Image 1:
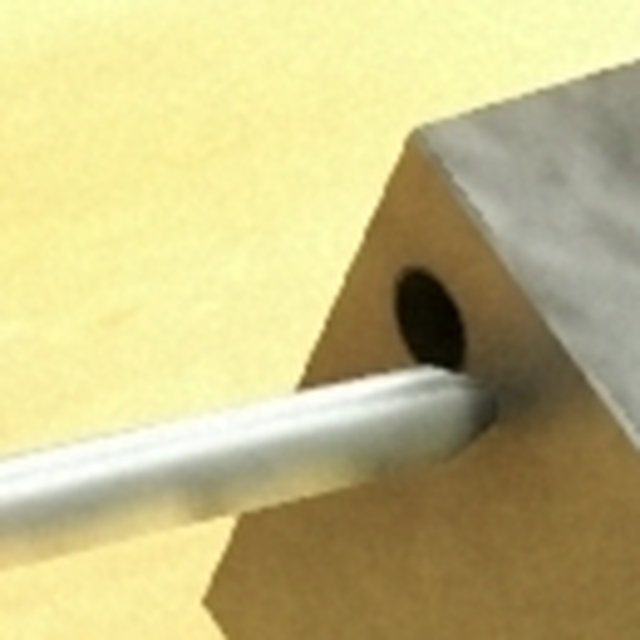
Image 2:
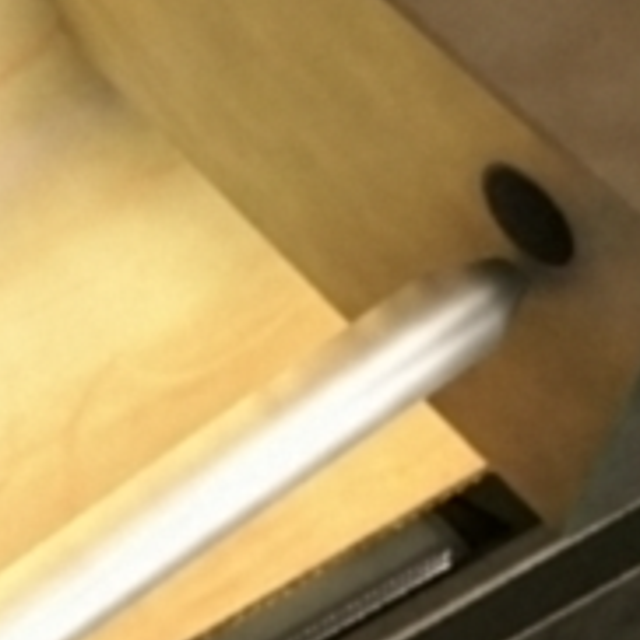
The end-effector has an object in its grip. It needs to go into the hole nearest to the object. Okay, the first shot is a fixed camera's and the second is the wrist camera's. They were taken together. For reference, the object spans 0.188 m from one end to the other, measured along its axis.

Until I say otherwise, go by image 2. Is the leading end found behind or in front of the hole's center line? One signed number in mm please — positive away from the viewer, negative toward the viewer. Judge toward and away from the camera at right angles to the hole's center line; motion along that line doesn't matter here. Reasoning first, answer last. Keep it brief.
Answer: Image 2: leading end at (508, 275), hole at (529, 218)
Image 1: leading end at (483, 403), hole at (430, 324)
Let g be the gap along the axis, d the offset away from image 2's camera, and s the offset downward in image 2
s ≈ 2.5 mm
In image 2 it looks 2.9 mm out along the axis: 0.92 g + 0.4 d = 2.9
In image 1 it looks 6.0 mm across the axis (down is positive): 0.99 d - 0.13 s = 6.0
Solving: g = 0.4 mm, d = 6.4 mm
Final answer: 6.4
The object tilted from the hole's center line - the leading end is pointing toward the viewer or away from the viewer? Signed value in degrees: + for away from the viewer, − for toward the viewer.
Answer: 7
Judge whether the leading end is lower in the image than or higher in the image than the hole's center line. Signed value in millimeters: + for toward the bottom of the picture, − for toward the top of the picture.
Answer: 2.5
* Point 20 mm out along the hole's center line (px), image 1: (162, 420)
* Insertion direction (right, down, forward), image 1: [0.70, -0.29, 0.66]
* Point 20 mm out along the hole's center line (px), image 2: (233, 384)
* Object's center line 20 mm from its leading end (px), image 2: (255, 451)
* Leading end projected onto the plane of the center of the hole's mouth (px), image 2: (514, 272)
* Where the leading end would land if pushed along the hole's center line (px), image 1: (488, 402)
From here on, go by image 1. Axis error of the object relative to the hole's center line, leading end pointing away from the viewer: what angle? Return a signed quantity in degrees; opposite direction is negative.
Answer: 5
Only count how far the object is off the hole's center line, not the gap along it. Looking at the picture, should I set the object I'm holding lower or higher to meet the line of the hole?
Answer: higher
